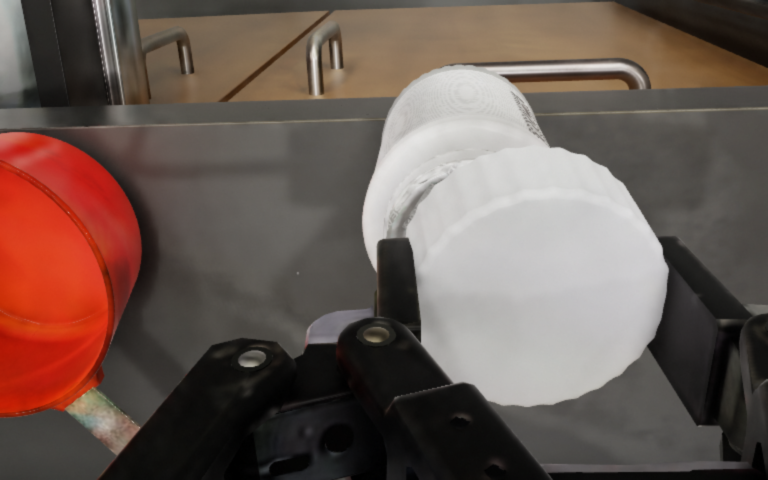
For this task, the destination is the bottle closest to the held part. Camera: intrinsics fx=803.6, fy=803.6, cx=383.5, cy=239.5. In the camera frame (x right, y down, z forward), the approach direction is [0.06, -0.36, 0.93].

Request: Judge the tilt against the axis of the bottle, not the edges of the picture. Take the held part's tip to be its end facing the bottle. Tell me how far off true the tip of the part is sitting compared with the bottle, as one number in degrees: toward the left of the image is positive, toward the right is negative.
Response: 4°

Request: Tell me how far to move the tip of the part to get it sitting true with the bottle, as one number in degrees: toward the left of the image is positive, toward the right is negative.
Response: -4°
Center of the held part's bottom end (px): (521, 257)

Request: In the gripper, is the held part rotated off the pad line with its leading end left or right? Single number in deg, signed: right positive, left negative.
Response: -1
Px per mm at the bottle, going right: 4.4

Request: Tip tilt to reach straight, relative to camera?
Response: 9° away from the camera.
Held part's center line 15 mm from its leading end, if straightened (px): (529, 287)
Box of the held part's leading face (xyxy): [400, 145, 641, 354]
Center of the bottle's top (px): (471, 247)
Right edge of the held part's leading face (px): (642, 231)

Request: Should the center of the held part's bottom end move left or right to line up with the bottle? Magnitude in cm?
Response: Left, 1.0 cm

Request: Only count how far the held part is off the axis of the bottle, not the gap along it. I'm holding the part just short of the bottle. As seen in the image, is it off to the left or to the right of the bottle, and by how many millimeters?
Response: To the right, 10 mm
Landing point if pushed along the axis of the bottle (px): (515, 236)

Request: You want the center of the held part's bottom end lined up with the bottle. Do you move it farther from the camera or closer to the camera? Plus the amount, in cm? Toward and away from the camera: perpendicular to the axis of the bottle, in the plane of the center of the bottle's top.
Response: Farther, 0.1 cm
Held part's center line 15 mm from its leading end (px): (535, 296)
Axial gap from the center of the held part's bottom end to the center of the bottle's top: 1.2 cm
